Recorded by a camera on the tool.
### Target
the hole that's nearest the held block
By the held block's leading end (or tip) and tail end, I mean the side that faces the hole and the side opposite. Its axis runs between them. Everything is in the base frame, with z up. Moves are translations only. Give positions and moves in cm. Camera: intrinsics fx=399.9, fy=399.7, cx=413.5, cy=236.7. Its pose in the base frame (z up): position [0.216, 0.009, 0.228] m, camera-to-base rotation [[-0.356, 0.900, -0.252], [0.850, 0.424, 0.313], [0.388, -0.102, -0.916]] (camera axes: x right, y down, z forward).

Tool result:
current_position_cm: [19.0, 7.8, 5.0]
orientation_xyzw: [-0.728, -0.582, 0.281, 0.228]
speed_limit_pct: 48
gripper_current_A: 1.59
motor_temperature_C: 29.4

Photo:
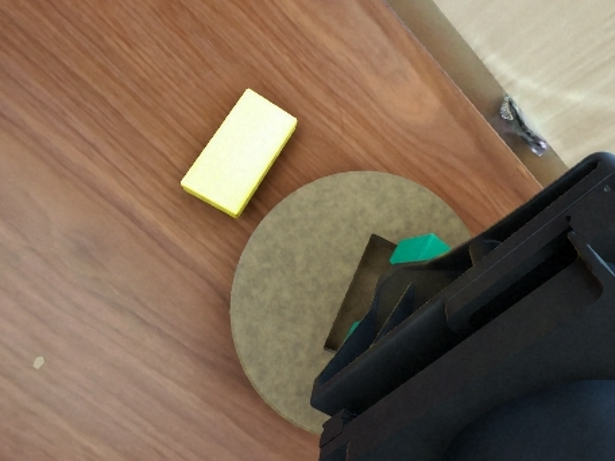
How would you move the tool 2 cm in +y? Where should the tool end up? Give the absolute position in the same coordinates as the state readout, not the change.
[19.0, 9.8, 5.0]
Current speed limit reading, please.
48%
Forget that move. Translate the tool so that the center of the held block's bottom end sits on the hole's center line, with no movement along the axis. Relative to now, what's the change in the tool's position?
[0.0, -0.6, 0.0]
